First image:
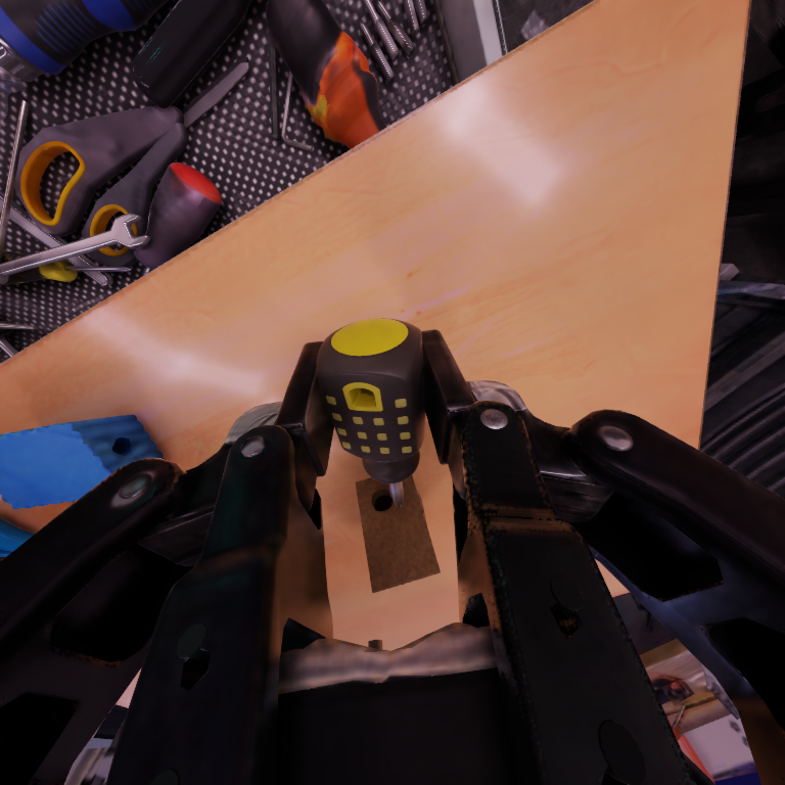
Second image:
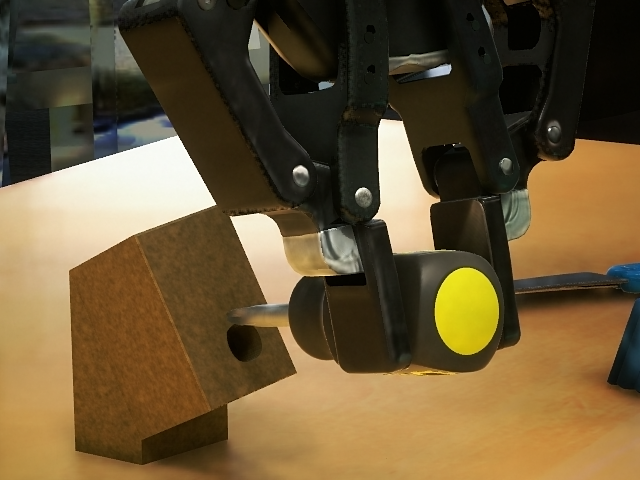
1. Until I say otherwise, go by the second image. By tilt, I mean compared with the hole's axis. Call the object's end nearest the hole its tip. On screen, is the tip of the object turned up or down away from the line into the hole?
up
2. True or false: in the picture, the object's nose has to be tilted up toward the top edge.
False
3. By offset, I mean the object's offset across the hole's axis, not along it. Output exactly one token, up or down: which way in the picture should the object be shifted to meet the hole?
down
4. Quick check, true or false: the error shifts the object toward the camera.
True
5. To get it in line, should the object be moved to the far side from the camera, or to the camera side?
To the far side from the camera, 8.8 mm.
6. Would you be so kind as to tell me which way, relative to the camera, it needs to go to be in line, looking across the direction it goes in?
Away from the camera
